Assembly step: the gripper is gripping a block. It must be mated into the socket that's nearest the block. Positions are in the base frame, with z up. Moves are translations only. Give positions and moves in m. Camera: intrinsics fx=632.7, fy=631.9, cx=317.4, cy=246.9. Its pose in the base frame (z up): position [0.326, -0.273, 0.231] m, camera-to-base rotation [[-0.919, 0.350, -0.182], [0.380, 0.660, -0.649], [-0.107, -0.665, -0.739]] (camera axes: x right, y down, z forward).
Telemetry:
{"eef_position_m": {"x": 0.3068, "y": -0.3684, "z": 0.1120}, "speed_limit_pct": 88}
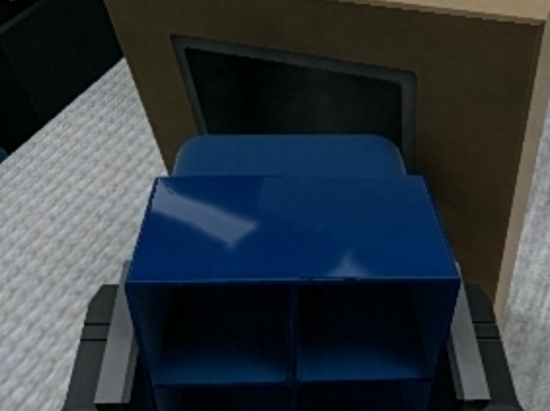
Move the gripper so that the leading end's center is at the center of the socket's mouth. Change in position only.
{"x": -0.0108, "y": -0.0165, "z": 0.0092}
